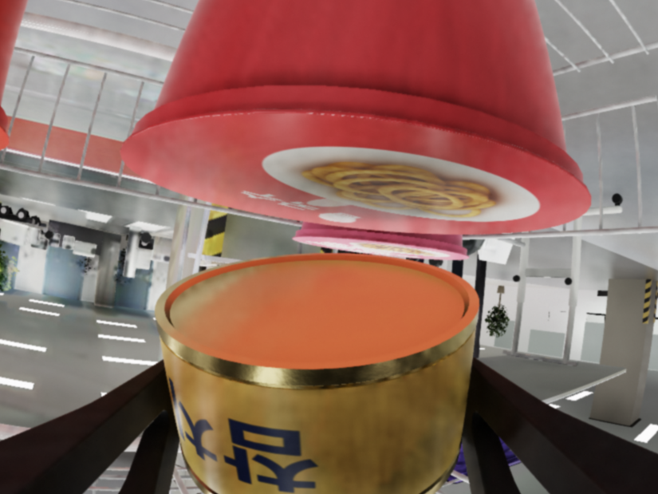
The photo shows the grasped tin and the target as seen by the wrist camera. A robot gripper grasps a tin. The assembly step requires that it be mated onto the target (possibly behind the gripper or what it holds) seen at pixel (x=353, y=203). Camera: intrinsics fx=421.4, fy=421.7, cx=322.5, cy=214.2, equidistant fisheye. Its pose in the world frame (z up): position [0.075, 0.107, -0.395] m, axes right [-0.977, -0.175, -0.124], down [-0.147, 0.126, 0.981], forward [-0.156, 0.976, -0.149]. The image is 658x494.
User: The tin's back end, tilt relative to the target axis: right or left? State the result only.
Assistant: Right

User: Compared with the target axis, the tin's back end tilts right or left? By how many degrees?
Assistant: 8° right

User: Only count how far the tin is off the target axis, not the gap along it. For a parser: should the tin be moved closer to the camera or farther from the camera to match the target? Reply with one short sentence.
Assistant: It should be moved farther from the camera.

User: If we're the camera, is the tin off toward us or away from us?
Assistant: toward us

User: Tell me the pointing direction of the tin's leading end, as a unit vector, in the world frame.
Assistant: [0.19, -0.26, -0.95]

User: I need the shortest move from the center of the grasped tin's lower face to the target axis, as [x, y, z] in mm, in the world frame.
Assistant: [-6.4, 0.8, 0.0]

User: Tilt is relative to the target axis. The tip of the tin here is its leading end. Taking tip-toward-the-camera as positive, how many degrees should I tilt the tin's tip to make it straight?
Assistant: -17 degrees

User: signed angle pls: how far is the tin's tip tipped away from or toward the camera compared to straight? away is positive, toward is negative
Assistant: -17°

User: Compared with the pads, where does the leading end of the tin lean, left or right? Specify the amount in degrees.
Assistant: 1° left

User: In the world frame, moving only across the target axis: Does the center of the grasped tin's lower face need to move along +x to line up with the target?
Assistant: No

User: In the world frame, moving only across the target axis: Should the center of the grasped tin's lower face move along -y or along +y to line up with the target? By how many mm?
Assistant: 0.8 mm +y
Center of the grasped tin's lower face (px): [316, 290]
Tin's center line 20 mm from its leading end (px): [318, 365]
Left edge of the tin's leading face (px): [168, 287]
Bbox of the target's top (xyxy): [119, 111, 592, 237]
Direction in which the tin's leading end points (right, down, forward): [-0.02, -0.99, -0.15]
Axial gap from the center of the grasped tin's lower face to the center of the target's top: 22.0 mm
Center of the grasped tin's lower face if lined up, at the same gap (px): [342, 293]
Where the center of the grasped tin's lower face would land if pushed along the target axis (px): [328, 198]
